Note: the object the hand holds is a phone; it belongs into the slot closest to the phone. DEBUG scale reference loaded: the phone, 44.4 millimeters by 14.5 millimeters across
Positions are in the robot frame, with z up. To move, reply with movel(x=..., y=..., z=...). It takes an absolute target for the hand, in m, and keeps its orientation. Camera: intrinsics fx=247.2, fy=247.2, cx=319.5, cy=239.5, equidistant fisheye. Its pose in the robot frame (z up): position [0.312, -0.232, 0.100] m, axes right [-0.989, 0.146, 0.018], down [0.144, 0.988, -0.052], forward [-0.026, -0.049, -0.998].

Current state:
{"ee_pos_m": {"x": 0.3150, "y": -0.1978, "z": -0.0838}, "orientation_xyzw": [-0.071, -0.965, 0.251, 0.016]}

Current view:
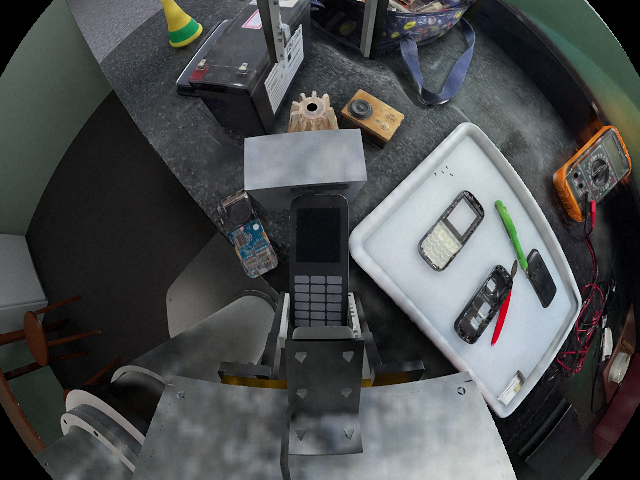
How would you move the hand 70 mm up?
movel(x=0.3150, y=-0.1978, z=-0.0138)
